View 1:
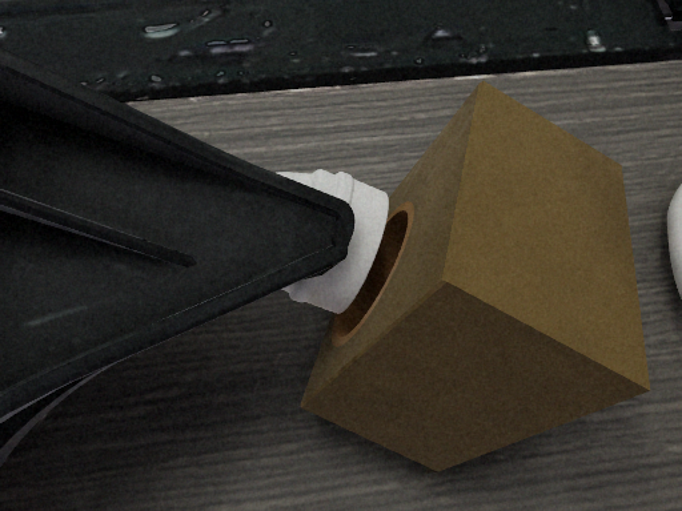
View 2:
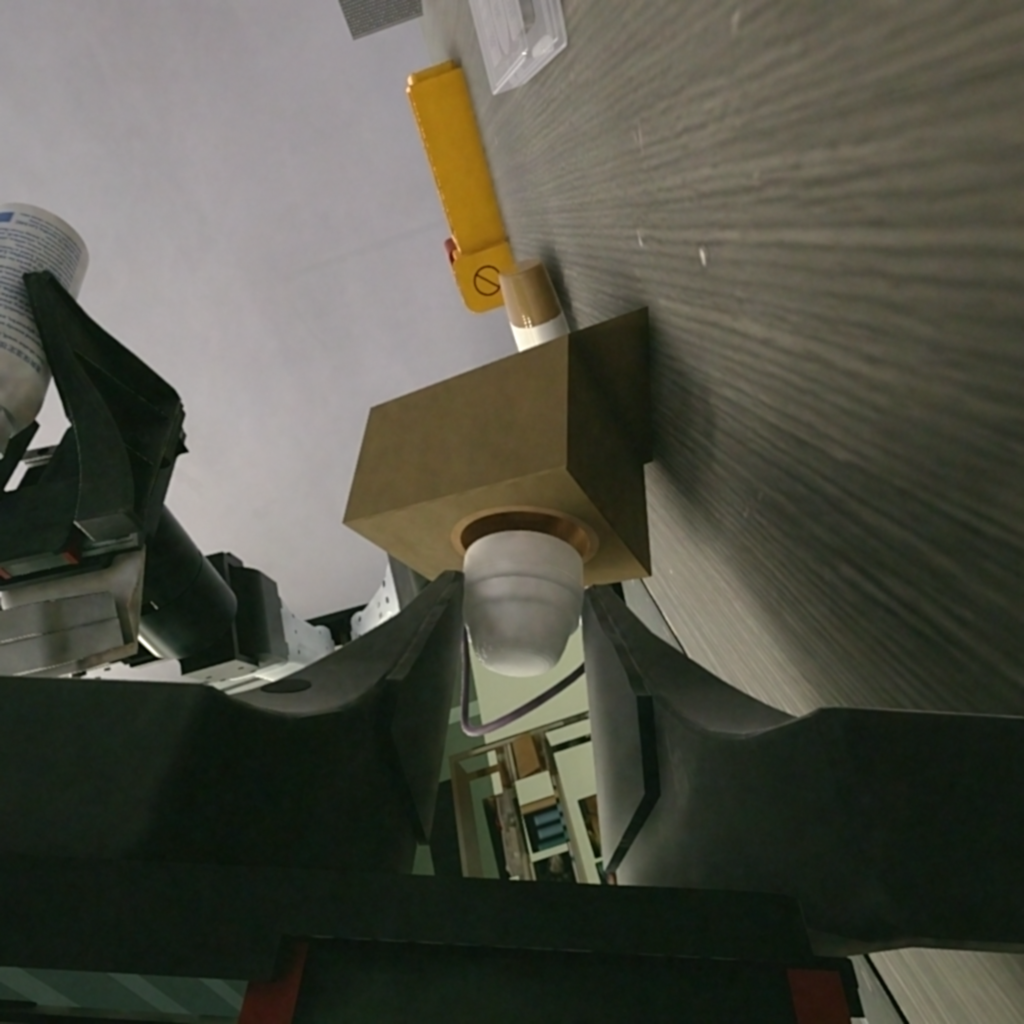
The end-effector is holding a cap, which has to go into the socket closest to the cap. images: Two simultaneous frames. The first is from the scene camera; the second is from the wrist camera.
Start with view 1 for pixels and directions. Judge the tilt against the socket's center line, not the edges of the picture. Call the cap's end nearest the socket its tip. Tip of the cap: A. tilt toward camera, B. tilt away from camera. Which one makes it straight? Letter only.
A

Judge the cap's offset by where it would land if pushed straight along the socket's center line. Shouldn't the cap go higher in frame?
No

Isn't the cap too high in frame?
Yes

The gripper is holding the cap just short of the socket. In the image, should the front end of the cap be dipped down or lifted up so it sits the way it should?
down

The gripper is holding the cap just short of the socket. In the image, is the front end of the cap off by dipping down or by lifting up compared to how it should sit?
up

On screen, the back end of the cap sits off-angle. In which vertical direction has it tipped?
Down

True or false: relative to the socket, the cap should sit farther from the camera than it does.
False

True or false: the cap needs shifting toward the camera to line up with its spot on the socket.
True
